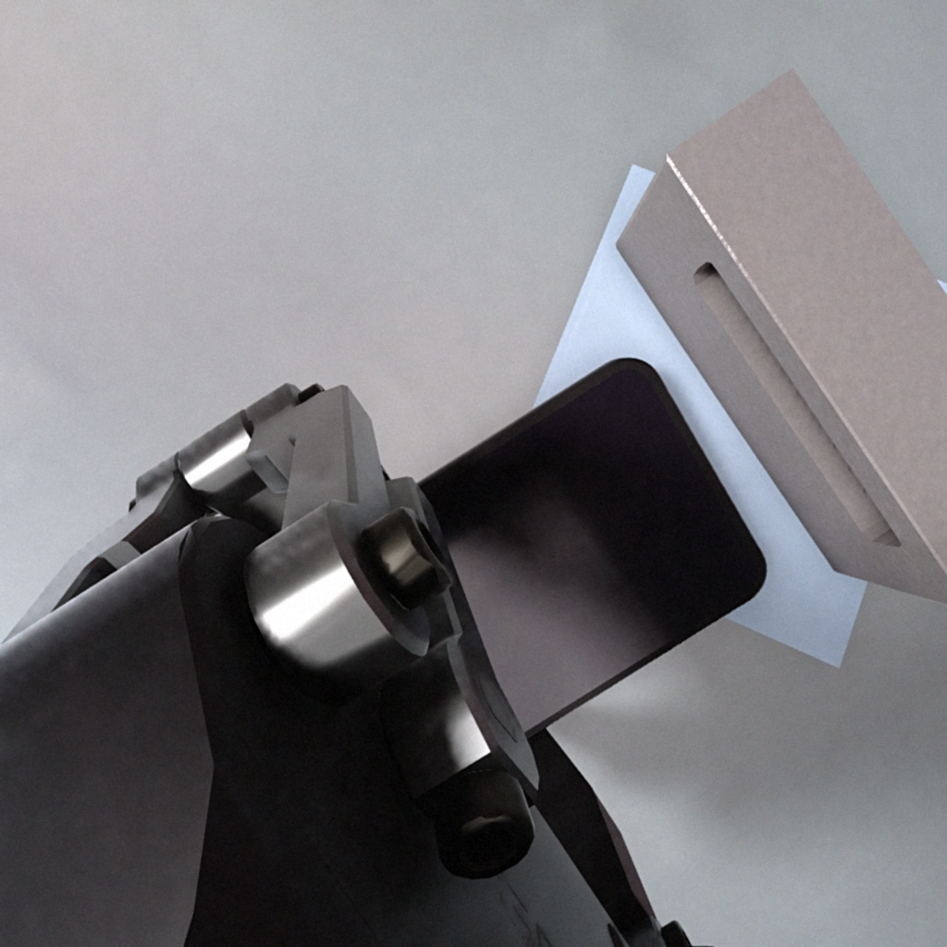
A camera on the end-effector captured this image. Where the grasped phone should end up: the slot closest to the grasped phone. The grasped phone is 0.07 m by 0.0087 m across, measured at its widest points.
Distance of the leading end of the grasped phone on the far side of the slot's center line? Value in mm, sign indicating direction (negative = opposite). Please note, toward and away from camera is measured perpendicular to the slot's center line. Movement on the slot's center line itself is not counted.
+18.3
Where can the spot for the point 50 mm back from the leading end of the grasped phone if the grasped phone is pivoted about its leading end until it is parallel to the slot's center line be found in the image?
x=540, y=574
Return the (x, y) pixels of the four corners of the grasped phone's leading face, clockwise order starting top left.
x=640, y=358, x=651, y=355, x=775, y=569, x=758, y=561
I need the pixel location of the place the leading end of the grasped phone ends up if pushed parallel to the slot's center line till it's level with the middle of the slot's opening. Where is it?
x=763, y=427
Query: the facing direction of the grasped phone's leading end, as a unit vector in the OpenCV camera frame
[0.85, -0.53, -0.01]
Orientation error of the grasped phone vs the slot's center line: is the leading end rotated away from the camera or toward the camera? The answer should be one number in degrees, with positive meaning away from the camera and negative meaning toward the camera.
+1
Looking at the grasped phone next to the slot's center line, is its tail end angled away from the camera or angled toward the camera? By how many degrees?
Toward, 1°
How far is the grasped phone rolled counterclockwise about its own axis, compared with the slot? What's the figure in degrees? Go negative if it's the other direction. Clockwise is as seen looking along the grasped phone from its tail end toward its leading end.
-6
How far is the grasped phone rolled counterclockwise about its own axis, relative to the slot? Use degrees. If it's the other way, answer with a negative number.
-6
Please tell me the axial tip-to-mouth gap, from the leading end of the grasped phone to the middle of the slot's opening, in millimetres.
16.4 mm
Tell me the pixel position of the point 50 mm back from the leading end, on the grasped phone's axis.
x=538, y=570
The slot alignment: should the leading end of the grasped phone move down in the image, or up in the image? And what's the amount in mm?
Up, 0.3 mm
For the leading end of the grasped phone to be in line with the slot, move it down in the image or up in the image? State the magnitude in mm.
Up, 0.3 mm
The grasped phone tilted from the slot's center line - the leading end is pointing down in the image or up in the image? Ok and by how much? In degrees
Down, 1°
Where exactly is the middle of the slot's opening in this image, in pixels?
x=792, y=406
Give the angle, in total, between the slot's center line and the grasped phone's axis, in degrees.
2°
